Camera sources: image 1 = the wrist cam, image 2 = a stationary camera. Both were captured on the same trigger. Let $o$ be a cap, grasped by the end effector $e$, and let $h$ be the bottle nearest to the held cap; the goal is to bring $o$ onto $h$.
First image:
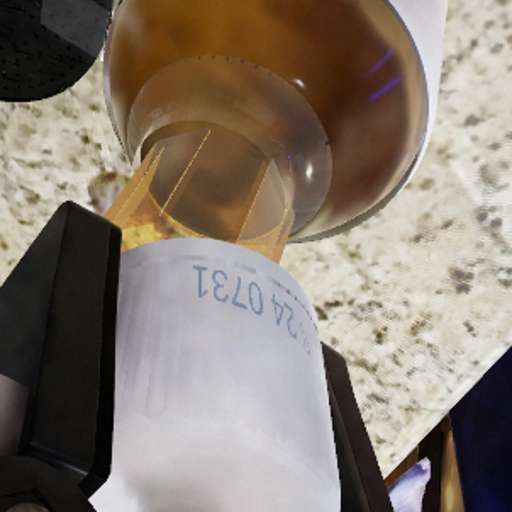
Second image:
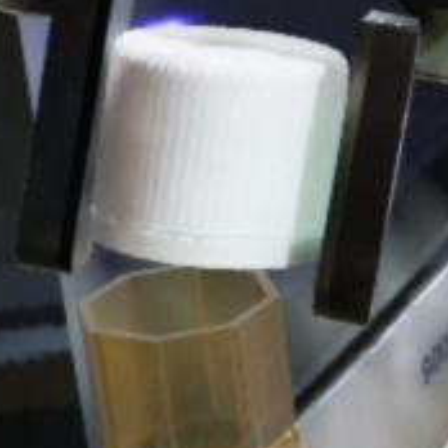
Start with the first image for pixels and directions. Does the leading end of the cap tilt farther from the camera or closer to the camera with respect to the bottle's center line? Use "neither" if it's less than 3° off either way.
Farther
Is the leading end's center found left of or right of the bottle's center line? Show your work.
Leading end at (193, 335), bottle at (168, 291)
Gap along the axis ≈ 6.4 mm
Pushed straight on, it lands at (208, 302)
Its miss has a component of 40.6 px right
Scale that way ≈ 7.56 px/mm
Offset = 40.6 / 7.56 = 5.4 mm
Final answer: Right
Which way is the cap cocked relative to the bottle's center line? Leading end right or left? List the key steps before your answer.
Leading end at (193, 335)
20 mm back along its center line: (182, 478)
If it were straight, that would be at (134, 471)
The difference has a component of 45.7 px right
At about 9.93 px/mm, that's 45.7 / 9.93 = 4.6 mm
Its rear end leans asin(4.6 / 20) = 13° that way, so its leading end points left
Final answer: Left
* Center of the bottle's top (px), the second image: (177, 299)
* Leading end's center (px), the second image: (210, 239)
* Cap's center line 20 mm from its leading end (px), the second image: (222, 82)
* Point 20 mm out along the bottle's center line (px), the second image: (154, 148)
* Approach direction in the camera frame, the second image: [0.15, 0.93, 0.32]
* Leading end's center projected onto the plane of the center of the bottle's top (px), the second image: (216, 286)
